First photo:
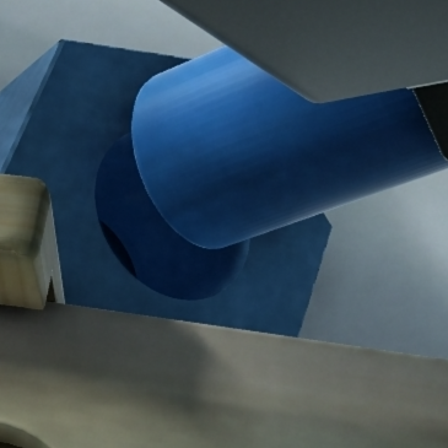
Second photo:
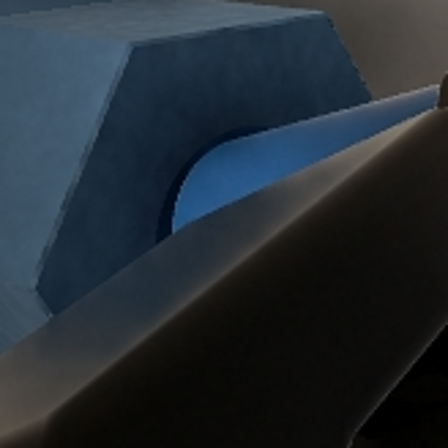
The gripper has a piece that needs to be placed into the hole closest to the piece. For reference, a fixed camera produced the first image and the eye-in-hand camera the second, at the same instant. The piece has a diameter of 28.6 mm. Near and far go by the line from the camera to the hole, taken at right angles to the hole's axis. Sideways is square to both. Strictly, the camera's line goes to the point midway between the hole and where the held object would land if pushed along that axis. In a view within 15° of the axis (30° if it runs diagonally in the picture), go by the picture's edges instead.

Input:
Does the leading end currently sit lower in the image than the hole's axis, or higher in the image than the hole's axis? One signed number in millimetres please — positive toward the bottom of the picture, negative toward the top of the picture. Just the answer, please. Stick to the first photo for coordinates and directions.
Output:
-5.5
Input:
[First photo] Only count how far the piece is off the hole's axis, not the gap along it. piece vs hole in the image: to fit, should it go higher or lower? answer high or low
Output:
low
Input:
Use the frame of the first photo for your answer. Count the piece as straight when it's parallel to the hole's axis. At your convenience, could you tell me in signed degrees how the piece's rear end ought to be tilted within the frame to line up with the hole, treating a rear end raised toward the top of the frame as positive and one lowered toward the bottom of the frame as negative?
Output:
+10°
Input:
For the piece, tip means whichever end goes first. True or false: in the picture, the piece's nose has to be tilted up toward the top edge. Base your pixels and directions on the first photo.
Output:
False
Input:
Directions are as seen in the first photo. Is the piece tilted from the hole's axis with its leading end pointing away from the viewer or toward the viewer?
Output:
toward
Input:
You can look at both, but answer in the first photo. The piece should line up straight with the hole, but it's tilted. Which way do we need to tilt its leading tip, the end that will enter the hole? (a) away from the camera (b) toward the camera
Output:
a
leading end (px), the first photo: (186, 162)
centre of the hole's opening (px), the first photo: (174, 212)
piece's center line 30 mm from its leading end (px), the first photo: (348, 99)
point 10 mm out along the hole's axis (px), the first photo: (209, 190)
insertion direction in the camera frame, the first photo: [-0.59, 0.34, 0.73]
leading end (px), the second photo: (250, 248)
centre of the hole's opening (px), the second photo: (246, 232)
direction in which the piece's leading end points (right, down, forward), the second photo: [-0.78, 0.25, 0.57]
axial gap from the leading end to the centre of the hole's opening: 8.3 mm
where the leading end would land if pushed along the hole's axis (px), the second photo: (213, 238)
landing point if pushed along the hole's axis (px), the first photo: (157, 182)
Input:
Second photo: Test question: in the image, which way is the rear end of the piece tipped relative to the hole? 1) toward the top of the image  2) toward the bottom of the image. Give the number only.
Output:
1
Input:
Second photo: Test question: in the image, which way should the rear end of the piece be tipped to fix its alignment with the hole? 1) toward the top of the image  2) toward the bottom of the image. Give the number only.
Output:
2
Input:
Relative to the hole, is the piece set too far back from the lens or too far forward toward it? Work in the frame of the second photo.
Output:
Too far forward toward the lens, 5.2 mm.
